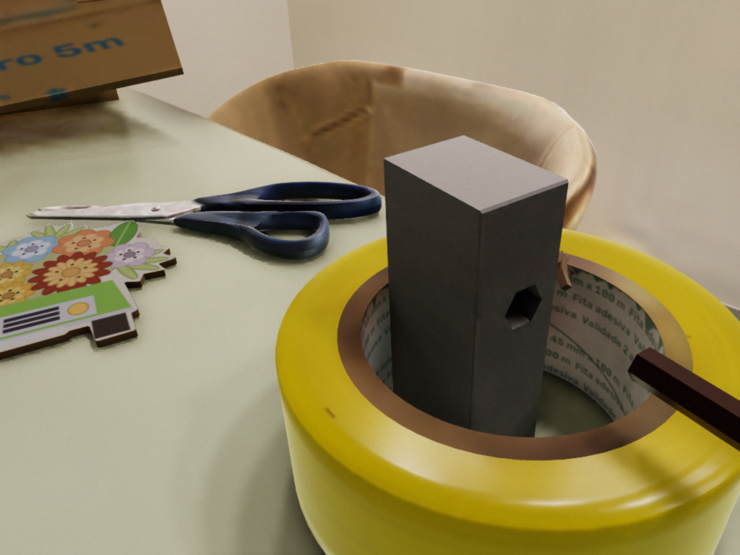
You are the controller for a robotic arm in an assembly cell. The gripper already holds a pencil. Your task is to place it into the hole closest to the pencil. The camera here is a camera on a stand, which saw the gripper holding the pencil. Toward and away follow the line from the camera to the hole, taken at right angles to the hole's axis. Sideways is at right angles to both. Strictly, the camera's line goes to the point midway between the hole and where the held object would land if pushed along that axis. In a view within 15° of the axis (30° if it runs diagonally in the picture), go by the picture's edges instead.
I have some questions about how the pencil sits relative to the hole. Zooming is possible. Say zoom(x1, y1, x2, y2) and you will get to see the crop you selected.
zoom(340, 110, 740, 510)
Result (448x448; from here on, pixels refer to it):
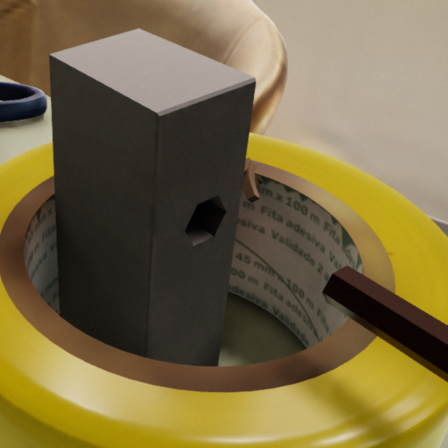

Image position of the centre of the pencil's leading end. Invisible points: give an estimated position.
(336, 283)

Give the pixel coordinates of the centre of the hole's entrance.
(206, 220)

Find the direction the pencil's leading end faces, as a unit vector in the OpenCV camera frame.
[-0.52, -0.43, 0.74]

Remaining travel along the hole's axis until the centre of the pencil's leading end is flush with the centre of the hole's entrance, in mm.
31.9 mm

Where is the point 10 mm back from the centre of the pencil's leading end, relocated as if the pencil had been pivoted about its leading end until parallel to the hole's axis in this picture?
(387, 316)

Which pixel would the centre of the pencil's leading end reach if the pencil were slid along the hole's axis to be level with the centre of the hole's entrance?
(207, 201)

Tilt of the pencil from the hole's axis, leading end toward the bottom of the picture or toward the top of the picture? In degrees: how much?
Down, 0.2°

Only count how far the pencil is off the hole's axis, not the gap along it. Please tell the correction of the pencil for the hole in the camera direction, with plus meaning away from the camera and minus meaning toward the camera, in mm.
+3.5 mm

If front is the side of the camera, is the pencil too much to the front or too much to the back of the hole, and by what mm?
Too much to the front, 3.5 mm.

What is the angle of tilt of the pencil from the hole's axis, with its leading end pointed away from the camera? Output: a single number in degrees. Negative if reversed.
1.2

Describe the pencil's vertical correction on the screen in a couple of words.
Move it down

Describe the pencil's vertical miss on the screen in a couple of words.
Too far up
